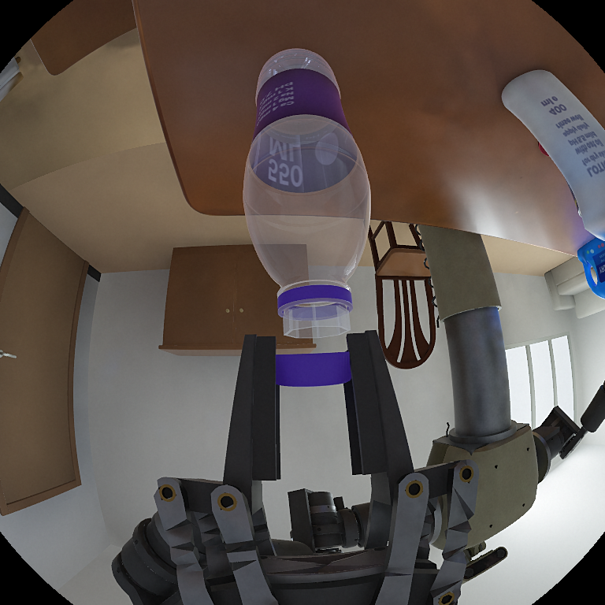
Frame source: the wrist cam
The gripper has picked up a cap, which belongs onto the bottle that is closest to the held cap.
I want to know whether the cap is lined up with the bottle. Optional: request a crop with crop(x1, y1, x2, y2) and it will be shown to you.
crop(230, 270, 390, 430)
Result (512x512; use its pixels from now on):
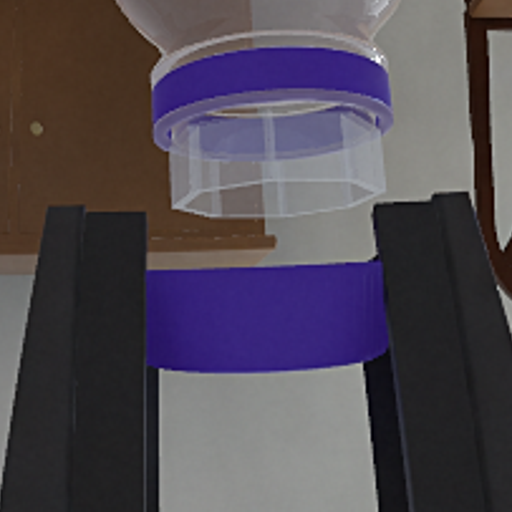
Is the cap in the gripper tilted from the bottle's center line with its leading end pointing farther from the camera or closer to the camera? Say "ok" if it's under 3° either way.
Closer
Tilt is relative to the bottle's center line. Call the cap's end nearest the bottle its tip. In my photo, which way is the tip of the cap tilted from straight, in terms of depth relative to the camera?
Toward the camera
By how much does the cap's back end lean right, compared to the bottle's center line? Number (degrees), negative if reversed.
-1
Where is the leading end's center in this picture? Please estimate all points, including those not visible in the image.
(260, 266)
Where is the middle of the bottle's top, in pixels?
(278, 200)
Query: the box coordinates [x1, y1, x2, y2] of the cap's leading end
[132, 260, 388, 270]
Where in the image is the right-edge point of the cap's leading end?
(388, 260)
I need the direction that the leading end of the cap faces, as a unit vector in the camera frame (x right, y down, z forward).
[-0.03, -0.98, 0.20]
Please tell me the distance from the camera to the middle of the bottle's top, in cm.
10.7 cm
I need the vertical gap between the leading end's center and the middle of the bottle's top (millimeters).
8.2 mm
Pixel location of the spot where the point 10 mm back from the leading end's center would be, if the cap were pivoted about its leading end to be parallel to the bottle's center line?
(265, 344)
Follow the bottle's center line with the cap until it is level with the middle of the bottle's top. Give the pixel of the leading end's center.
(256, 204)
